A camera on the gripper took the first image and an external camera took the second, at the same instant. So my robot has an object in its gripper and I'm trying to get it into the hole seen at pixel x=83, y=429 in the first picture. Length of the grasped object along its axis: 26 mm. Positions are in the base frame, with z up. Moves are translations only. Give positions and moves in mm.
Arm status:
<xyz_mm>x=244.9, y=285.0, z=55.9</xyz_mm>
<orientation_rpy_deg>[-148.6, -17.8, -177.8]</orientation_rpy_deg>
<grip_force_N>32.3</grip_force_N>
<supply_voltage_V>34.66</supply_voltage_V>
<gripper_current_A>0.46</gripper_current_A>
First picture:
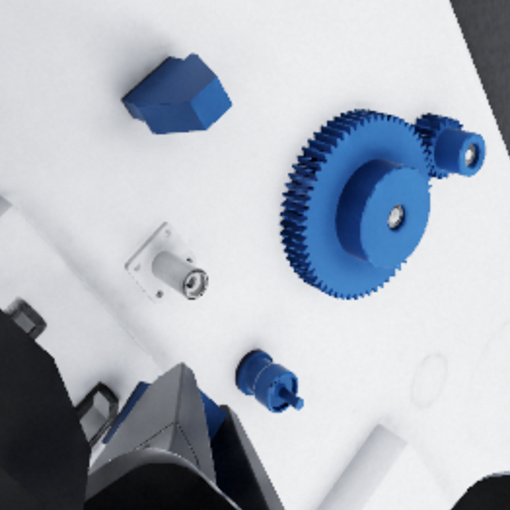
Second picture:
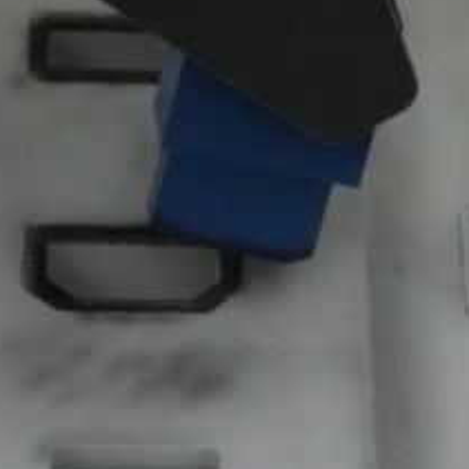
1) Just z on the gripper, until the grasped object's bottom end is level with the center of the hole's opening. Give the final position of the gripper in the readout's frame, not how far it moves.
x=244.9, y=285.0, z=48.0

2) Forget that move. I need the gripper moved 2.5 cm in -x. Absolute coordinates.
x=219.9, y=285.0, z=55.9
